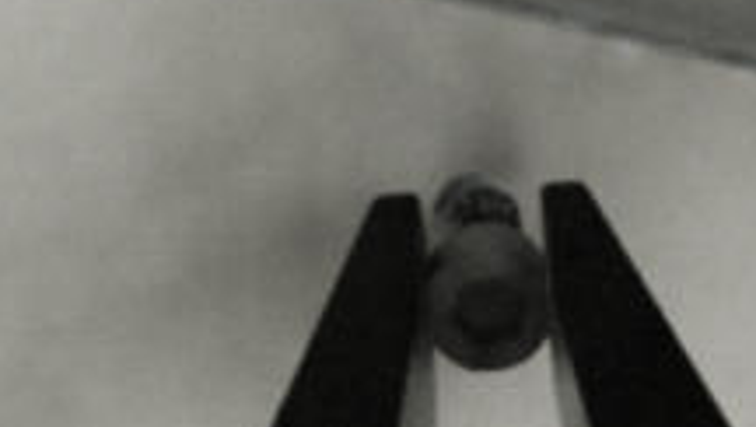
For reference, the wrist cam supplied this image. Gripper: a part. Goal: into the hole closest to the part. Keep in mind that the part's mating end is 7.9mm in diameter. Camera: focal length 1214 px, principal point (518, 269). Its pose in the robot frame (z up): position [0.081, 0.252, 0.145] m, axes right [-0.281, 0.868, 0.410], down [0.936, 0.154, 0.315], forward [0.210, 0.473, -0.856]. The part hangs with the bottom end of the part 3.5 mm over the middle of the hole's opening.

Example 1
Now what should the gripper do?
Swing the part's tail end 22 degrees right, pivoting on its leading end. Then slide it straight in.
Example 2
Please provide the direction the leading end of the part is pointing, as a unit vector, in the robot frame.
[-0.11, 0.36, -0.93]
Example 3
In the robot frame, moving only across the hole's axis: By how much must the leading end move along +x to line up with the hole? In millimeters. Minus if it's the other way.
0.1
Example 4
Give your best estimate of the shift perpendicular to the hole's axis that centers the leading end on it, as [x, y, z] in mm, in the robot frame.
[0.1, -0.4, 0.0]
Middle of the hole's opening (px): (471, 210)
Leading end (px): (485, 219)
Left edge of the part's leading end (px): (450, 219)
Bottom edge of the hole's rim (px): (471, 247)
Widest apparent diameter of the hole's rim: 78 px
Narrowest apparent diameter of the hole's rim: 69 px
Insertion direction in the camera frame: [-0.41, -0.32, 0.86]
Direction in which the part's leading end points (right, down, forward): [-0.03, -0.34, 0.94]
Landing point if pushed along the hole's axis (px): (474, 210)
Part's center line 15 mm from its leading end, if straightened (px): (542, 259)
